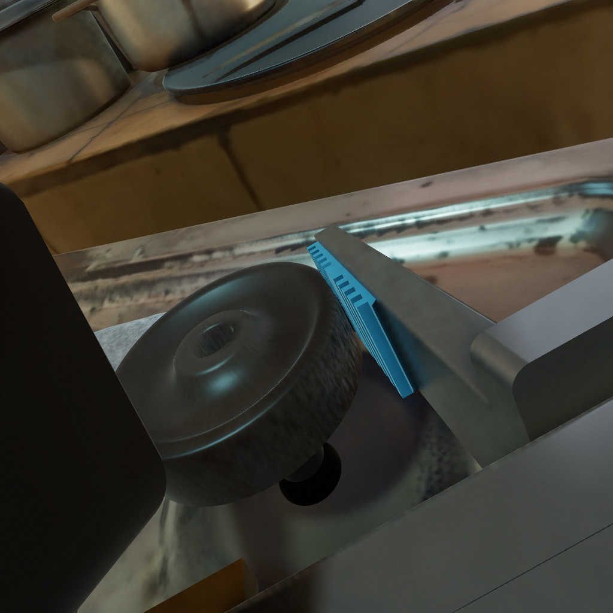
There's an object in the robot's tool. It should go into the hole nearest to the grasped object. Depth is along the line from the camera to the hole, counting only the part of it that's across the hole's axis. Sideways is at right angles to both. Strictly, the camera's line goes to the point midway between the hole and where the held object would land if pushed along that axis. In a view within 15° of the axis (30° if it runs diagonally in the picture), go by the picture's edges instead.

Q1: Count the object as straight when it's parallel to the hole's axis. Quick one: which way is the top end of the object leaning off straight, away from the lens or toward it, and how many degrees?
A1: Away from the lens, 6°
